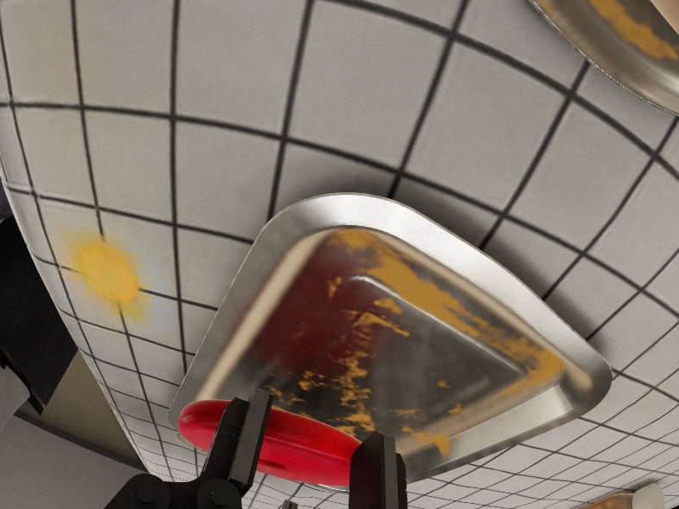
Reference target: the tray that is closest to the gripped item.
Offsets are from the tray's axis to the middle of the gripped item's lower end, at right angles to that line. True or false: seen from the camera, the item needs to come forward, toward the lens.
False

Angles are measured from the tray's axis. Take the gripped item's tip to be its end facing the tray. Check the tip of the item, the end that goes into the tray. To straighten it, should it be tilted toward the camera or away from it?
Away from it

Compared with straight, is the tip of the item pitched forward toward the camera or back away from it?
The tip is pitched forward toward the camera.

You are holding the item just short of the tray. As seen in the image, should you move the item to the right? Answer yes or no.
Yes

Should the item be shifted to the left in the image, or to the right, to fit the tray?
It should be shifted to the right.
